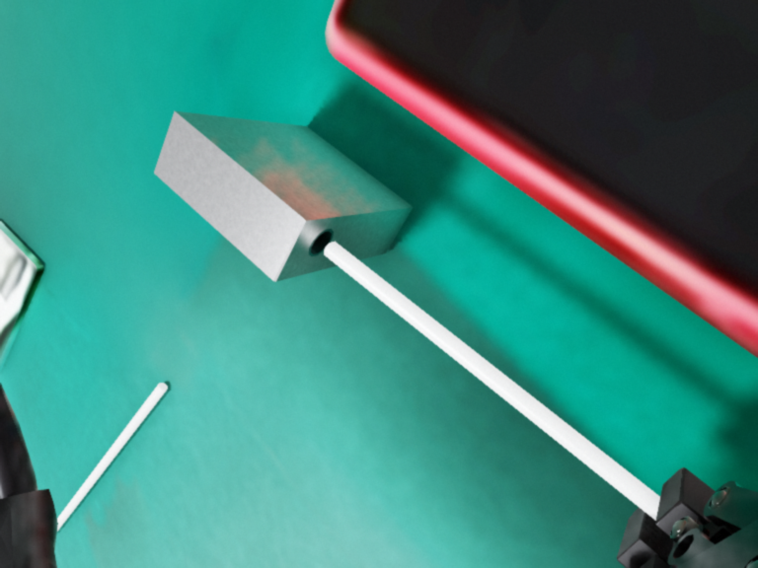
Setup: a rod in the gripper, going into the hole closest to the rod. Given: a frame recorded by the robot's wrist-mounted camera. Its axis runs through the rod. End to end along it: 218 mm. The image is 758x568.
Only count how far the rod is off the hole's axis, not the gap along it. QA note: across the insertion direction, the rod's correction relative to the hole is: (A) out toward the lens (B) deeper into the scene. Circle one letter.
A
